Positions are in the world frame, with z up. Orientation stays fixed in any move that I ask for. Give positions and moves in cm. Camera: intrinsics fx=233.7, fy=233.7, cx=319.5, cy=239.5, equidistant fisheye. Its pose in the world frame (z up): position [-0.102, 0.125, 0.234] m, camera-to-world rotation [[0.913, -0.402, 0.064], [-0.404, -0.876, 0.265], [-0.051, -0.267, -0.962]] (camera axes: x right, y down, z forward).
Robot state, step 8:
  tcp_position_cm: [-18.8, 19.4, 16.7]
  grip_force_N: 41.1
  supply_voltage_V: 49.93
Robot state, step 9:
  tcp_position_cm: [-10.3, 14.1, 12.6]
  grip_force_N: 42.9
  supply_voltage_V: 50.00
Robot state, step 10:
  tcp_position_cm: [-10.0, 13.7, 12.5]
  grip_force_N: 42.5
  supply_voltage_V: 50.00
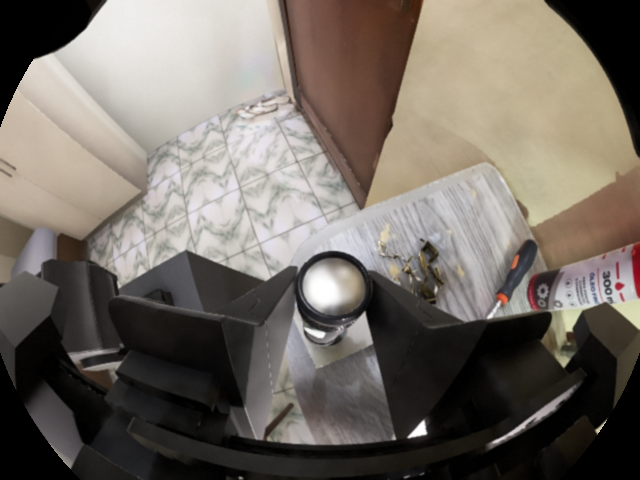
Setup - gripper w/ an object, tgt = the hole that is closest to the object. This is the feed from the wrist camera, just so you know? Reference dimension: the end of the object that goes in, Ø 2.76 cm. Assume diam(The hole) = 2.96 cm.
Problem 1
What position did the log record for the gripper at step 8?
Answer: [-18.8, 19.4, 16.7]

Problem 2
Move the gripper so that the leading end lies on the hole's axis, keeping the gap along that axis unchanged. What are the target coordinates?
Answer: [-9.5, 13.2, 12.5]
